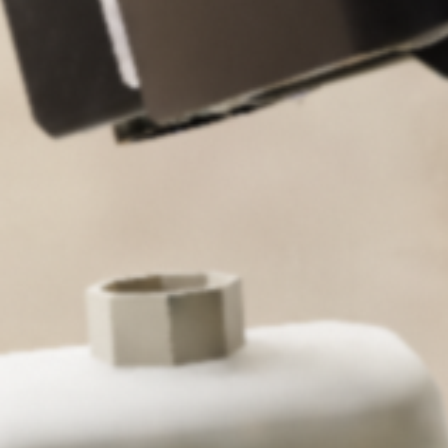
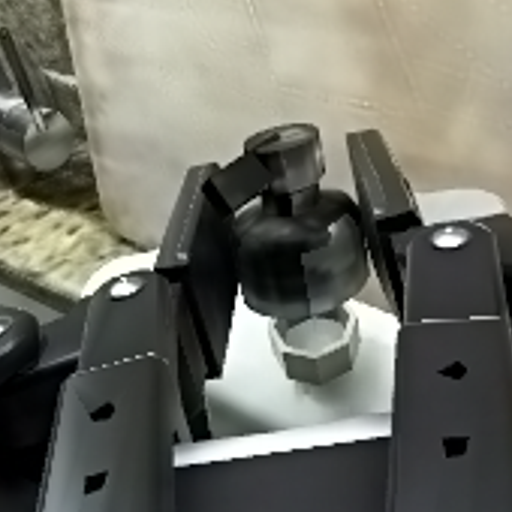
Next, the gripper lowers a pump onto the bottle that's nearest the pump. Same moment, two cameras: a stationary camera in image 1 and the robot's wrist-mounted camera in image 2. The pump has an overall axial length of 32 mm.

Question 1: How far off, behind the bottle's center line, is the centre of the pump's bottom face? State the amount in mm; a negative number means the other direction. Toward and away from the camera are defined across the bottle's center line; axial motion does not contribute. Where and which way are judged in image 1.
-5.4

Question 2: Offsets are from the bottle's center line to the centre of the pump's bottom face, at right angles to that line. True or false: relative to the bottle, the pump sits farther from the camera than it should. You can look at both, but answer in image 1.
False

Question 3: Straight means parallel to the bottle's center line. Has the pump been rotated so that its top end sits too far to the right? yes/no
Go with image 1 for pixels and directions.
no

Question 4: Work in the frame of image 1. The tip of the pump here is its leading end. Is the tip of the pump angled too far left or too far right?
Too far right

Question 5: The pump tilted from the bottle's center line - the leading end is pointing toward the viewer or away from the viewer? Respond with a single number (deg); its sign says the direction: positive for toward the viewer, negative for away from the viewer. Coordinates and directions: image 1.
11

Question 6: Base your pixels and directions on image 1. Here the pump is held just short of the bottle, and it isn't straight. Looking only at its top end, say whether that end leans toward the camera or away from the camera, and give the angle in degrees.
Away from the camera, 11°

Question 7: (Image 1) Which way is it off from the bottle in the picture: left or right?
Right

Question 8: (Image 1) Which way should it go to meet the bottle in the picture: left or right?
Left
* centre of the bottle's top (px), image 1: [163, 283]
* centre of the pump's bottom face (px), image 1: [207, 123]
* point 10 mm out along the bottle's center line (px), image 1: [157, 206]
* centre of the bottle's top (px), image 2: [311, 320]
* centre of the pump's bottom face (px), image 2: [306, 283]
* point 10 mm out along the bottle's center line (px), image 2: [305, 288]
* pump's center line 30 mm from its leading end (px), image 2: [280, 138]
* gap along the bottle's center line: 20.5 mm
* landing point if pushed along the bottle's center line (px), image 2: [319, 353]
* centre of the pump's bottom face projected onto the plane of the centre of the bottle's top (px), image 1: [219, 285]
